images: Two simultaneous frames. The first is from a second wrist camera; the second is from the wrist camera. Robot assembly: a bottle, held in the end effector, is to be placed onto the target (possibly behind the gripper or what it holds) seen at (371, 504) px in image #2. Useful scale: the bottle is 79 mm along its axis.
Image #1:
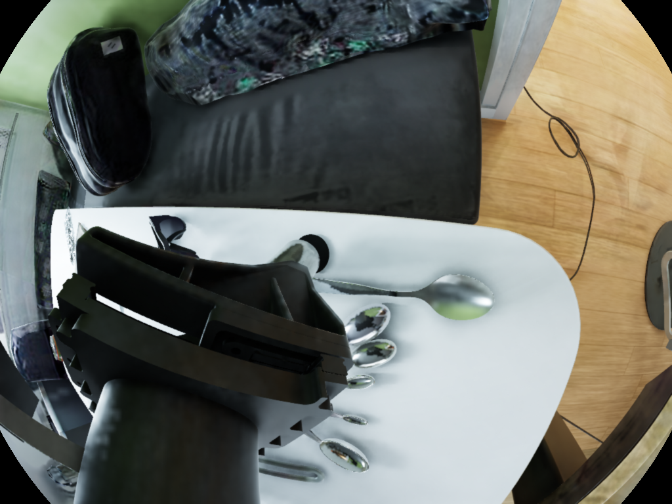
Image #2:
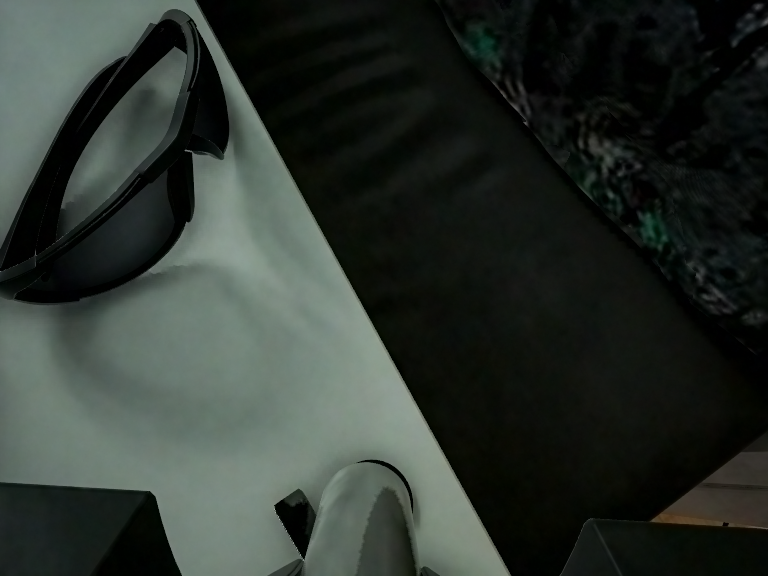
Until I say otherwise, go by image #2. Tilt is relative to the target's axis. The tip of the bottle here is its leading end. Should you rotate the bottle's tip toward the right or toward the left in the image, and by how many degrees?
Toward the left, 11°
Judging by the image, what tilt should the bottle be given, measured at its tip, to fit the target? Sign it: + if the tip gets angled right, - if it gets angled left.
-11°
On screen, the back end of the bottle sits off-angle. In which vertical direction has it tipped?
Down
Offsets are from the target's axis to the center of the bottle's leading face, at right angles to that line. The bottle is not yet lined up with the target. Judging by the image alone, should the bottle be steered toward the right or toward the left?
Toward the right
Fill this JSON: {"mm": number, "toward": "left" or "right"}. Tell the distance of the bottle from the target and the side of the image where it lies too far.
{"mm": 5, "toward": "left"}
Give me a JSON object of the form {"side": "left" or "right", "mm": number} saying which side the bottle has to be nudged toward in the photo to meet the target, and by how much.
{"side": "right", "mm": 5}
